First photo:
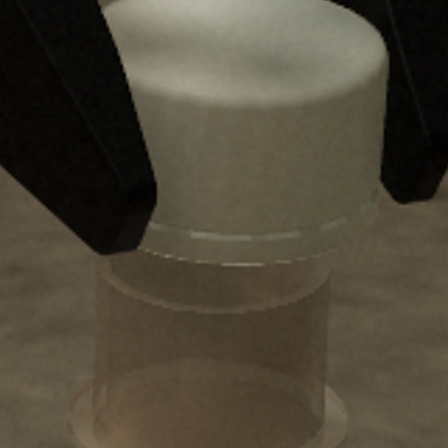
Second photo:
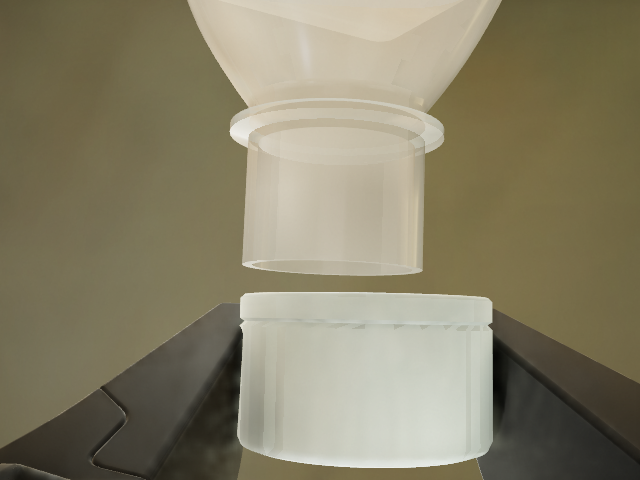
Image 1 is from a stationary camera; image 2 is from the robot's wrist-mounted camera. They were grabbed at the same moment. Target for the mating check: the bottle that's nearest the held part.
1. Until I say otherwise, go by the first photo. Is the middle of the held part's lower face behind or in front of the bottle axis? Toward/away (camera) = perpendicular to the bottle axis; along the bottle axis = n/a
Behind

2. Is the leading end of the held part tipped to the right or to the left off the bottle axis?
Left

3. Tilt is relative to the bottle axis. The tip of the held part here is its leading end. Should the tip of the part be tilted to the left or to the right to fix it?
The tip should be tilted to the right.

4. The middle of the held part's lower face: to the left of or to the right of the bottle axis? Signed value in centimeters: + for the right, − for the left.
0.12

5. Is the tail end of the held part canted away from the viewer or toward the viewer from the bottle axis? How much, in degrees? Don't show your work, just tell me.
0°
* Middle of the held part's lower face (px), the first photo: (226, 200)
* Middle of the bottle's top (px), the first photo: (213, 260)
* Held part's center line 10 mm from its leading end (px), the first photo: (231, 114)
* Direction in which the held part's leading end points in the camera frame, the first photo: [-0.05, 0.92, 0.40]
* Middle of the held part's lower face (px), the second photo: (365, 296)
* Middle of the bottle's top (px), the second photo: (332, 268)
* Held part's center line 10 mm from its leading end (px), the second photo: (364, 374)
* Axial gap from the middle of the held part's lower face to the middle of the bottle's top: 0.40 cm
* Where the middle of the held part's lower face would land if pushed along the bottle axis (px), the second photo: (366, 266)
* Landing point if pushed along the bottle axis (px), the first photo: (225, 234)
